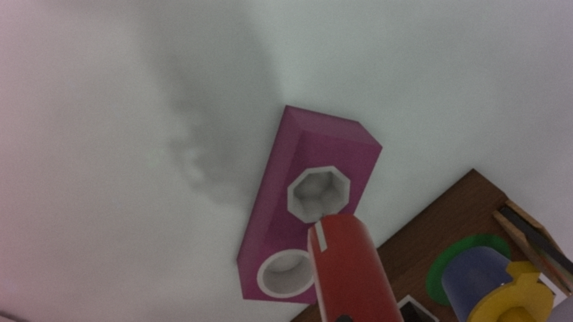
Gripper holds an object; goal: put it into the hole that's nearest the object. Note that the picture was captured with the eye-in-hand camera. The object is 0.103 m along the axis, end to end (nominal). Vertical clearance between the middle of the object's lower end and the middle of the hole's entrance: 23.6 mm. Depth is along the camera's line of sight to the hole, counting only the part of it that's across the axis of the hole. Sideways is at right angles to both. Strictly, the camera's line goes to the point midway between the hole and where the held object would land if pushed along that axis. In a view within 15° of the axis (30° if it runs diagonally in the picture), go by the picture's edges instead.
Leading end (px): (331, 219)
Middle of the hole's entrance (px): (318, 195)
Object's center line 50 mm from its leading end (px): (350, 283)
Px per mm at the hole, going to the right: 1.5
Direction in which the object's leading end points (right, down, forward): [-0.10, -0.55, 0.83]
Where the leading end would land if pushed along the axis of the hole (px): (320, 198)
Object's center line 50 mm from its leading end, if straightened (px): (361, 275)

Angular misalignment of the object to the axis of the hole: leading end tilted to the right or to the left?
Right

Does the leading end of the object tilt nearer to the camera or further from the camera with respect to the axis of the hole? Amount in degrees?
Nearer, 2.4 degrees

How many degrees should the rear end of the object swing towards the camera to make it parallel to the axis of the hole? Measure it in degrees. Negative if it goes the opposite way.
+2.4

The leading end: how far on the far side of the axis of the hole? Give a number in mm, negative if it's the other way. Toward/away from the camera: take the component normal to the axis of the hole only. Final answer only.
+3.0

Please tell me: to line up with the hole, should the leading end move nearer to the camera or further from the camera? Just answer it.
Nearer
